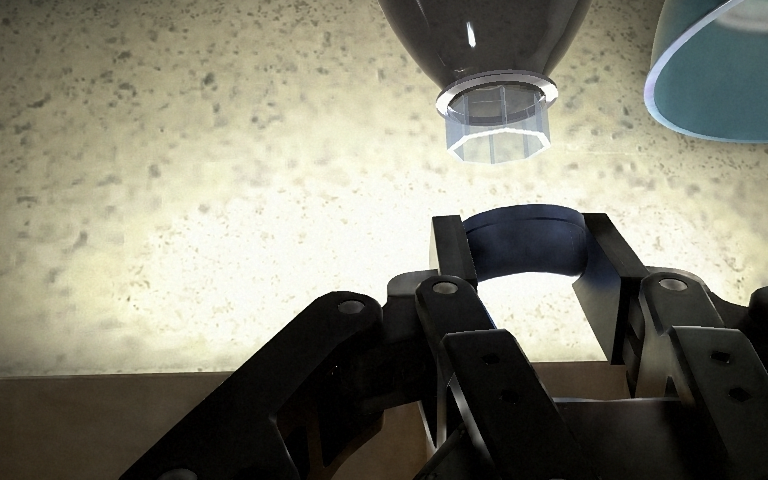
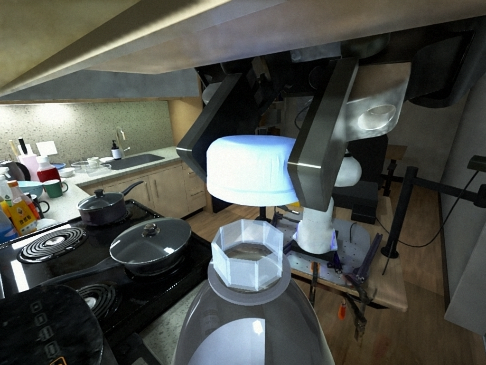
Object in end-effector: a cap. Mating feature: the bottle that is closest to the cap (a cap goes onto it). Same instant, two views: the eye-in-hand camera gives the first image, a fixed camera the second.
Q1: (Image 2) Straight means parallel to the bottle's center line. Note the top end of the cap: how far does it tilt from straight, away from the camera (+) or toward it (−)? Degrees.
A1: 3°

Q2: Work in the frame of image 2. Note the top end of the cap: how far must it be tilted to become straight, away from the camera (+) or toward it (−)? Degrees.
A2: -3°

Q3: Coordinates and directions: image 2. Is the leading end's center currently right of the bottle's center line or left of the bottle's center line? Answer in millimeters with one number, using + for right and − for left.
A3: 3.4

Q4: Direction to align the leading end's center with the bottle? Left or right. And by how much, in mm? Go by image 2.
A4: Left, 3.4 mm

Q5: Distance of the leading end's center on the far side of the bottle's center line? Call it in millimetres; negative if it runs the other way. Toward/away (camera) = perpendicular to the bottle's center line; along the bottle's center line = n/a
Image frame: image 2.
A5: -1.2

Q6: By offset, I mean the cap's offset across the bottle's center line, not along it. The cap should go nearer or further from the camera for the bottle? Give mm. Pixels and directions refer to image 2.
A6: Further, 1.2 mm.

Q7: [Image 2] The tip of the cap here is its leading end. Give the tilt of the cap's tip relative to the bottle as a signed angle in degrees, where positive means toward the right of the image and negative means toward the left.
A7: -3°

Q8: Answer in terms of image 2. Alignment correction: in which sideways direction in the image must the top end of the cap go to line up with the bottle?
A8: Left
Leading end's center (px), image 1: (518, 225)
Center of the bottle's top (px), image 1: (498, 149)
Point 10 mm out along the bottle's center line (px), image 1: (501, 185)
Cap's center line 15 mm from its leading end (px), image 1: (524, 283)
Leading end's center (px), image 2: (257, 186)
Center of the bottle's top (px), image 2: (248, 238)
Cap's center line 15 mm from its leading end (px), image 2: (259, 139)
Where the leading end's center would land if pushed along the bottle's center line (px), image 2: (257, 240)
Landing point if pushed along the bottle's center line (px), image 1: (512, 147)

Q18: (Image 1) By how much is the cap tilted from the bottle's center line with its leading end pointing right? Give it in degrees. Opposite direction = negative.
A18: -1

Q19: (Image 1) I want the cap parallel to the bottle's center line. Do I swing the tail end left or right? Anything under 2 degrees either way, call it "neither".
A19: neither
